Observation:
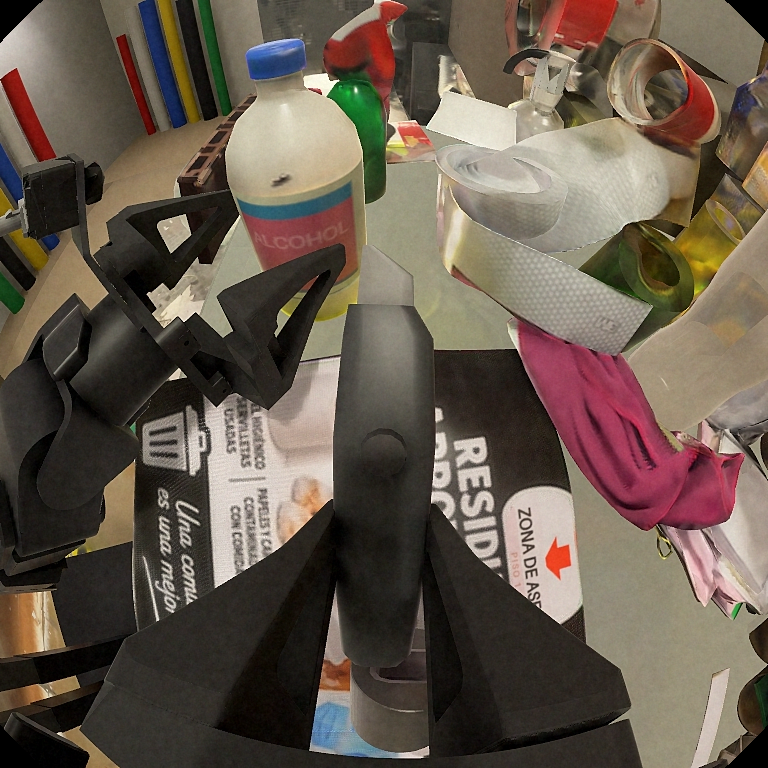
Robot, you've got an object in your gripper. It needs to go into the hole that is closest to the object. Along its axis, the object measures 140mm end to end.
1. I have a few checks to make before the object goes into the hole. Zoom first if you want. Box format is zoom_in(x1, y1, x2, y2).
zoom_in(220, 380, 570, 730)
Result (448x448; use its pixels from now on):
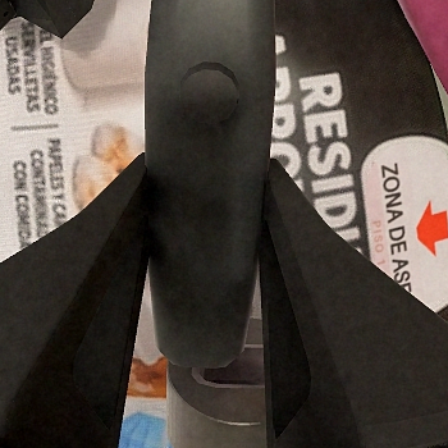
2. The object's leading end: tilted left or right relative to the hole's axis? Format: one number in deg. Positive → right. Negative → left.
1
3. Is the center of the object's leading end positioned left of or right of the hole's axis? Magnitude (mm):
left, 13 mm
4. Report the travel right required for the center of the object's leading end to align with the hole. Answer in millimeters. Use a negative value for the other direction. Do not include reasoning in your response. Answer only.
13
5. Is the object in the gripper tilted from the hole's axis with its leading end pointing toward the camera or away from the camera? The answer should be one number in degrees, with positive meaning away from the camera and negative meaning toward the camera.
0
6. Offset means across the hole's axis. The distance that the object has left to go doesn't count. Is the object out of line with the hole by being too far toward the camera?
Yes
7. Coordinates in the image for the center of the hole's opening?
[242, 365]
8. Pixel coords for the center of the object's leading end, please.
[199, 355]
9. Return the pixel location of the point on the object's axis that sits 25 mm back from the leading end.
[202, 301]
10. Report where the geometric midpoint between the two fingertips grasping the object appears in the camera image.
[208, 175]
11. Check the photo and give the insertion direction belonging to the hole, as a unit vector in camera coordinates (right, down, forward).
[-0.06, 0.99, 0.14]
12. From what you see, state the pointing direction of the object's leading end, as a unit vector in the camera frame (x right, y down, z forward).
[-0.04, 0.99, 0.13]
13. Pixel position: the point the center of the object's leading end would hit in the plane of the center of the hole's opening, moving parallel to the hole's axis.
[198, 371]
